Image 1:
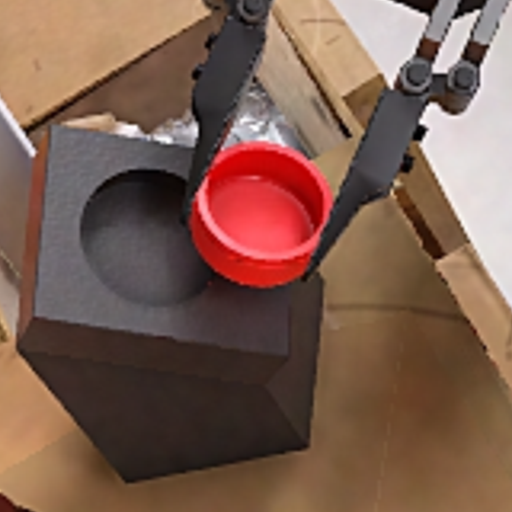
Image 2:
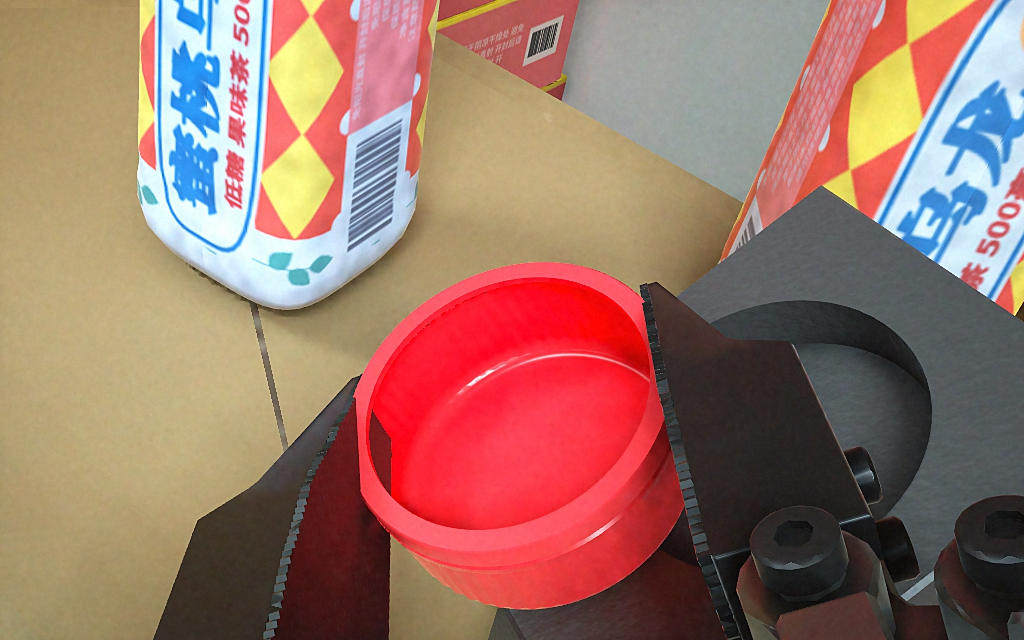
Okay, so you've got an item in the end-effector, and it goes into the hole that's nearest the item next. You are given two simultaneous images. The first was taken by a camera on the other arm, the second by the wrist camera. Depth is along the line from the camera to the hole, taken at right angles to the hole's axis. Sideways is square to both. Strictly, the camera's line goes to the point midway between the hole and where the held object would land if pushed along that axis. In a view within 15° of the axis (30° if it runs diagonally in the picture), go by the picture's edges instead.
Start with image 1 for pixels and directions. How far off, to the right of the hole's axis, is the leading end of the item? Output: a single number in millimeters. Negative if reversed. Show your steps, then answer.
Leading end at [254, 230], hole at [152, 236]
Gap along the axis ≈ 18.5 mm
Pushed straight in, it lands at [238, 253]
Its miss has a component of 85.7 px to the right
Scale that way ≈ 3.25 px/mm
Offset = 85.7 / 3.25 = 26.4 mm
Answer: 26.4
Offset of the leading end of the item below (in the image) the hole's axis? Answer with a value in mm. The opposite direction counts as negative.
3.4
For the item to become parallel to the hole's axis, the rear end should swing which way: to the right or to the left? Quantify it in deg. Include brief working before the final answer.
Leading end at [254, 230]
10 mm back along its center line: [260, 213]
If it were straight, that would be at [264, 218]
The difference has a component of 3.1 px to the left
At about 3.35 px/mm, that's 3.1 / 3.35 = 0.9 mm
Its rear end leans asin(0.9 / 10) = 5° that way, so its leading end points to the right
Answer: right, 5°
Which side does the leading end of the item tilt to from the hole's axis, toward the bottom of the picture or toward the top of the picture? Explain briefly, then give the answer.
Leading end at [254, 230]
10 mm back along its center line: [260, 213]
If it were straight, that would be at [264, 218]
The difference has a component of 4.7 px toward the top of the picture
At about 3.23 px/mm, that's 4.7 / 3.23 = 1.5 mm
Its rear end leans asin(1.5 / 10) = 9° that way, so its leading end points toward the bottom of the picture
Answer: down
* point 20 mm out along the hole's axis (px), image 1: [168, 211]
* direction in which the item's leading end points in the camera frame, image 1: [-0.09, 0.60, 0.80]
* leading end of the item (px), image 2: [547, 470]
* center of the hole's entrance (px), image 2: [763, 426]
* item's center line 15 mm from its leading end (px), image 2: [510, 406]
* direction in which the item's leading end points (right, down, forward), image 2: [0.31, 0.60, 0.74]
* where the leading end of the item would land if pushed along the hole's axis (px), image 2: [606, 540]
